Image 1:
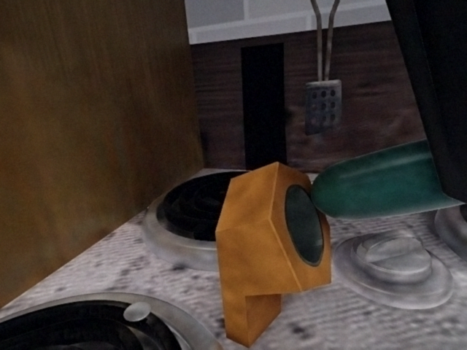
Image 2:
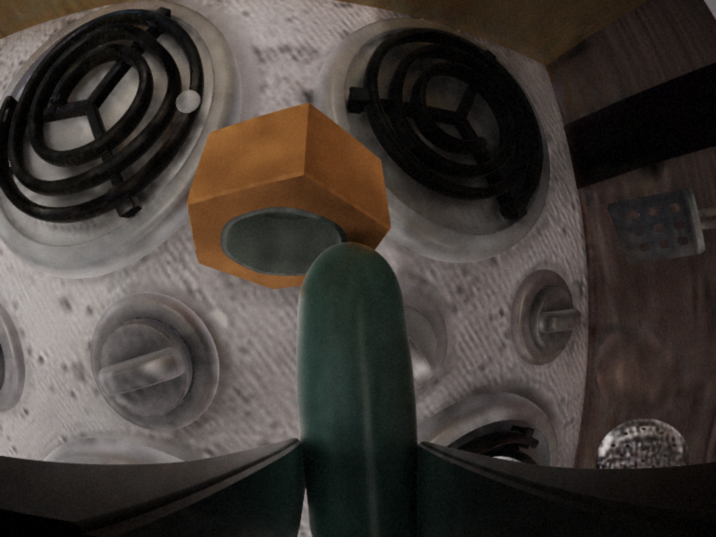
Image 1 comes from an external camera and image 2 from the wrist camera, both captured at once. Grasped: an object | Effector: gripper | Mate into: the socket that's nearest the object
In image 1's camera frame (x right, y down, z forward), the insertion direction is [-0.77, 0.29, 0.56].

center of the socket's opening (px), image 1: [305, 223]
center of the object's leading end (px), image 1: [312, 197]
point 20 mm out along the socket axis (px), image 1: [360, 211]
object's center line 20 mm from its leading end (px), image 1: [363, 186]
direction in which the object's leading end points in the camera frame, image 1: [-0.81, 0.25, 0.54]
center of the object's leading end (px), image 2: [347, 246]
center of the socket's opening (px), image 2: [283, 247]
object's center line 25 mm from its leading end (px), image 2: [353, 353]
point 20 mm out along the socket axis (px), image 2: [280, 328]
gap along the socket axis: 0.001 m
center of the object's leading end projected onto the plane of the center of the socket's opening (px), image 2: [347, 244]
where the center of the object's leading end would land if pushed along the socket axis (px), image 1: [310, 197]
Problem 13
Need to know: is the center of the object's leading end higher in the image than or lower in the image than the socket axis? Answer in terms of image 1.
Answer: higher
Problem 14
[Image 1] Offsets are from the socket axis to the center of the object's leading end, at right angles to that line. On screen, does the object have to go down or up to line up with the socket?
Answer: Down
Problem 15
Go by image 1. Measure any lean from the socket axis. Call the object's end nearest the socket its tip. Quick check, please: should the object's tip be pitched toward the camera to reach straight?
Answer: No
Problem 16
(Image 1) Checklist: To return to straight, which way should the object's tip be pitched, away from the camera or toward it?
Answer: The tip should be pitched 2.3° away from the camera.
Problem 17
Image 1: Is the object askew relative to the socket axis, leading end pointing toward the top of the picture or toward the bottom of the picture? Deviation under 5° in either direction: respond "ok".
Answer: ok
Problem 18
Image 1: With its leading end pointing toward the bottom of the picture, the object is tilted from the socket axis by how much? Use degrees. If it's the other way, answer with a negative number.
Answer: -2.6
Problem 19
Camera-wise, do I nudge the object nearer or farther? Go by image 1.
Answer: nearer
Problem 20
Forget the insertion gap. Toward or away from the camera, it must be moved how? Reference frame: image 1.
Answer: Toward the camera
